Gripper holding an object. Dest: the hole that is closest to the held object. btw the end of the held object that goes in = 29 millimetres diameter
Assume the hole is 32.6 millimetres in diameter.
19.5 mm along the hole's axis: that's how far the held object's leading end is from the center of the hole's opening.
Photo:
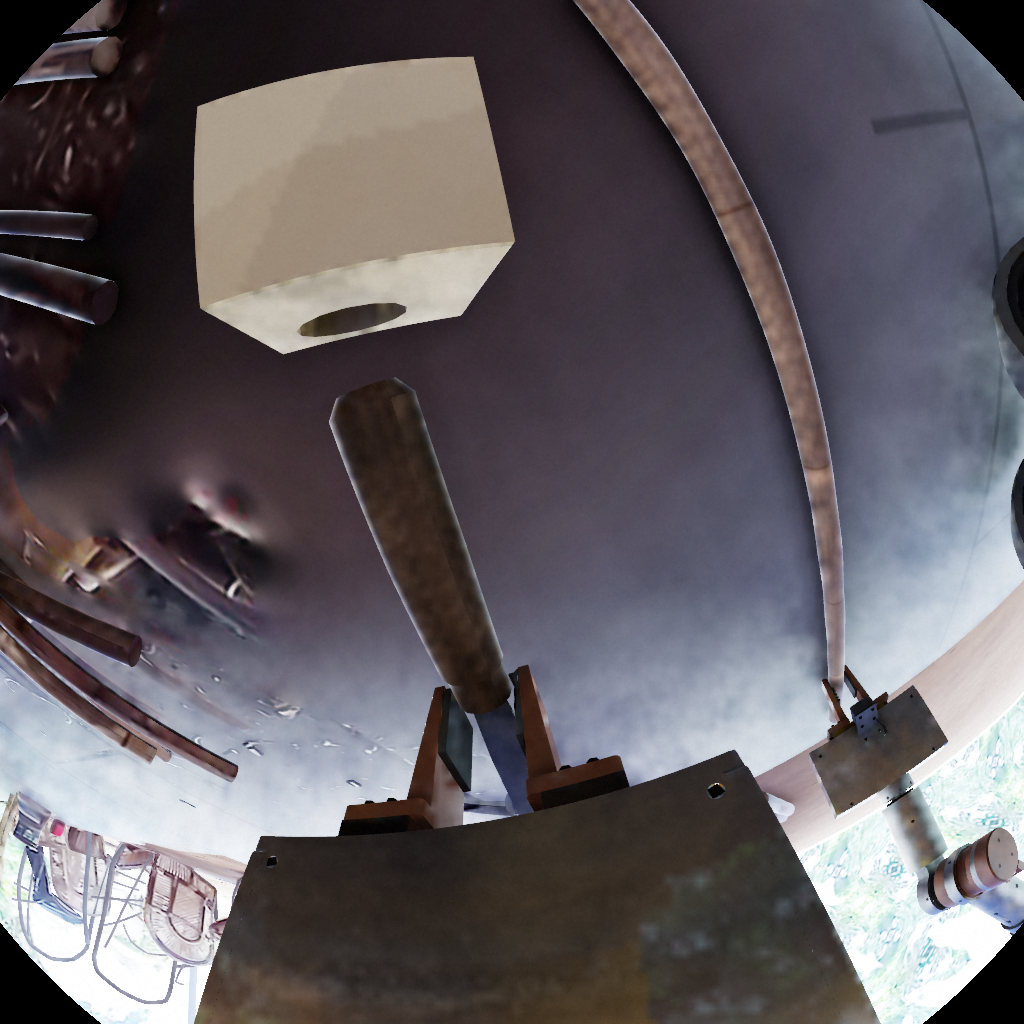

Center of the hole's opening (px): [352, 320]
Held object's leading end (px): [366, 388]
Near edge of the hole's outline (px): [349, 306]
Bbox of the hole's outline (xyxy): [296, 303, 406, 336]
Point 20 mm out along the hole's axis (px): [364, 387]
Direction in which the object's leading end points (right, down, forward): [-0.29, -0.91, -0.28]
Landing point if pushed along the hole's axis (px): [355, 328]
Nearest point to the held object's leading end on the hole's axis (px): [364, 385]
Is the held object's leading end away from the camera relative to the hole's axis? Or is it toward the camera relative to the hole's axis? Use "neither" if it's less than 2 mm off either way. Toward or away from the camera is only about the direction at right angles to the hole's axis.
Away
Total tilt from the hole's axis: 7°
